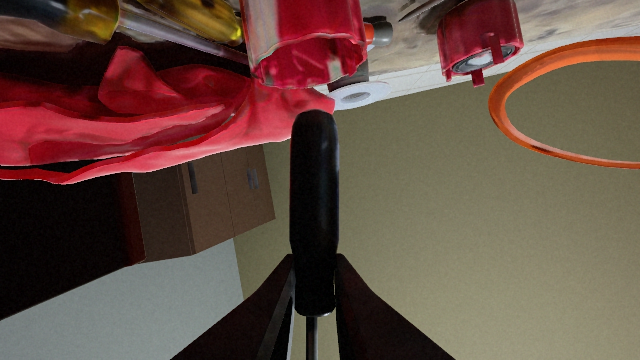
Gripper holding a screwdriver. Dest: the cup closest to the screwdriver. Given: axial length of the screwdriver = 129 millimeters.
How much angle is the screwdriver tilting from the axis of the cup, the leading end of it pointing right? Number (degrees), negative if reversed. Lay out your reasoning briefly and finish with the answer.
Leading end at [314, 112]
50 mm back along its center line: [314, 230]
If it were straight, that would be at [335, 227]
The difference has a component of 20.7 px left
At about 2.41 px/mm, that's 20.7 / 2.41 = 8.6 mm
Its rear end leans asin(8.6 / 50) = 10° that way, so its leading end points right
Answer: 10

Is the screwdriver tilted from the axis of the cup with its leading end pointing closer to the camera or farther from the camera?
farther

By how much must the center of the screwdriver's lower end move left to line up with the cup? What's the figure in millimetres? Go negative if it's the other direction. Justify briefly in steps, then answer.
Leading end at [314, 112], cup at [310, 66]
Gap along the axis ≈ 20.0 mm
Pushed straight in, it lands at [306, 67]
Its miss has a component of 4.2 px left
Scale that way ≈ 2.32 px/mm
Offset = 4.2 / 2.32 = 1.8 mm
Answer: -1.8

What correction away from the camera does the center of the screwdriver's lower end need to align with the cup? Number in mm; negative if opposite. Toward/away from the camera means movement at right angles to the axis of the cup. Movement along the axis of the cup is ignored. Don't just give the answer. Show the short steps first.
Leading end at [314, 112], cup at [310, 66]
Gap along the axis ≈ 20.0 mm
Pushed straight in, it lands at [306, 67]
Its miss has a component of 0.4 px closer to the camera
Scale that way ≈ 0.99 px/mm
Offset = 0.4 / 0.99 = 0.4 mm
Answer: 0.4
